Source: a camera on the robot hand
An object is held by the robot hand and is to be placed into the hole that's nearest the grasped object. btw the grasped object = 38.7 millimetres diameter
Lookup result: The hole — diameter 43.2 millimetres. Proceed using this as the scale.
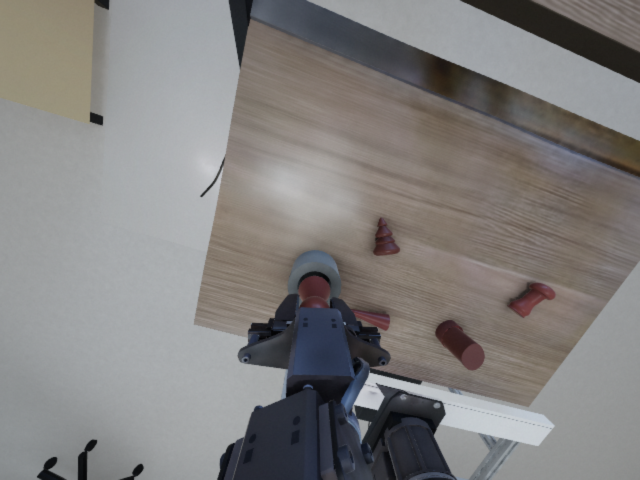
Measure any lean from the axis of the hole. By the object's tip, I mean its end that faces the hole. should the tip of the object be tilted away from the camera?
no
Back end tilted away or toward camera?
toward
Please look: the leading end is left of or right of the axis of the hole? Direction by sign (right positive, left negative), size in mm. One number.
0
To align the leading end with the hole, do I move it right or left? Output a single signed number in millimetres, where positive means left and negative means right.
0
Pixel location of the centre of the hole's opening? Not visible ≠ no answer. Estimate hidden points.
(314, 287)
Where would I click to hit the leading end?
(314, 290)
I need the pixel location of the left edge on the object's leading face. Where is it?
(298, 290)
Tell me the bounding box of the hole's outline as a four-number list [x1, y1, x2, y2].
[297, 271, 331, 302]
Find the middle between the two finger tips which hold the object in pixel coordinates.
(314, 304)
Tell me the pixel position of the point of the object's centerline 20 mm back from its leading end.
(314, 297)
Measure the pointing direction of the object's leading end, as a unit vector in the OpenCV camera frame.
[-0.02, -0.16, 0.99]
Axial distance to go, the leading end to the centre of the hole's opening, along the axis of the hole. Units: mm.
Can't tell exactly from this far: roughly 4 to 30 mm. A closer look would settle it.
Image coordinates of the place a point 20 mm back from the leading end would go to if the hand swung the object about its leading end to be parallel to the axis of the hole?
(314, 299)
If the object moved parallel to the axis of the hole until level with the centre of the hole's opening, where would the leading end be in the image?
(314, 287)
